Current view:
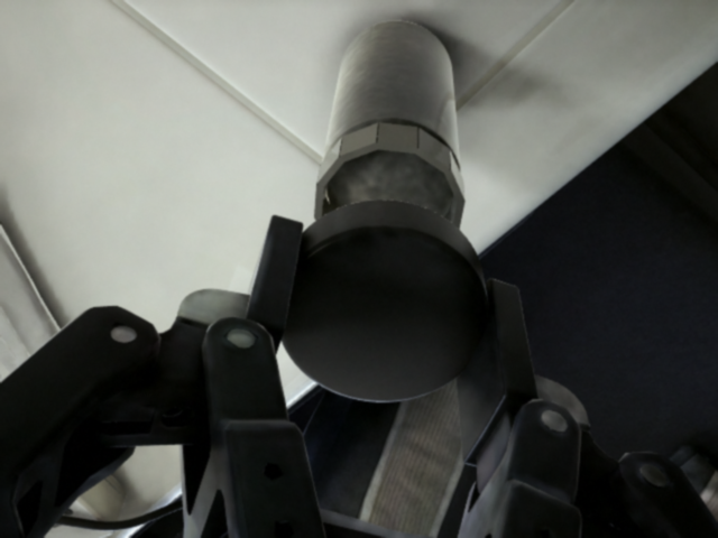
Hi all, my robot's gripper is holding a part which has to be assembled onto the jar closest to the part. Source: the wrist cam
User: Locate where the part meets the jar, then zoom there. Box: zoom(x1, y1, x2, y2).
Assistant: zoom(150, 80, 550, 480)
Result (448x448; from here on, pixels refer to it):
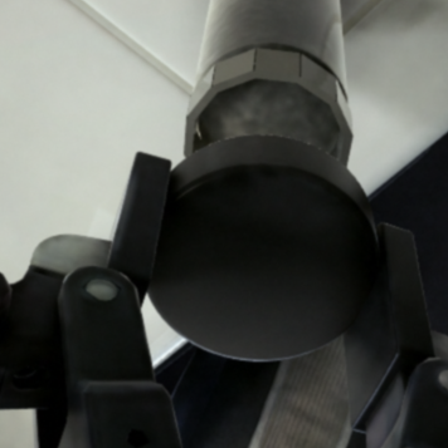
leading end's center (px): (260, 234)
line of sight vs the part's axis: 33°
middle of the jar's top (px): (267, 146)
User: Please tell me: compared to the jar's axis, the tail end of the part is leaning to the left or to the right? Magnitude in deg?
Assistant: right, 1°
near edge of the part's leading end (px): (265, 133)
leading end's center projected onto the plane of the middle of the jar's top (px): (265, 139)
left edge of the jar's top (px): (181, 142)
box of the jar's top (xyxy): [184, 71, 351, 212]
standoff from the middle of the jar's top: 36.0 mm
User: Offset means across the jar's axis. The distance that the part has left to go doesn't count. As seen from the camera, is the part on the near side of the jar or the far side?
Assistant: near
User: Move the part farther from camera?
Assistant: Yes
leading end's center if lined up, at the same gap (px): (262, 242)
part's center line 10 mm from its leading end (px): (259, 263)
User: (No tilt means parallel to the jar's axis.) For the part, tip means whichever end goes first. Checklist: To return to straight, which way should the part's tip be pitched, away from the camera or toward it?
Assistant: The tip should be pitched 5° toward the camera.
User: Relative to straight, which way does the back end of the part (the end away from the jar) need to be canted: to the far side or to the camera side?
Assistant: Far side
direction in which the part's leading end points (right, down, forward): [0.03, -0.53, 0.85]
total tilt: 5°
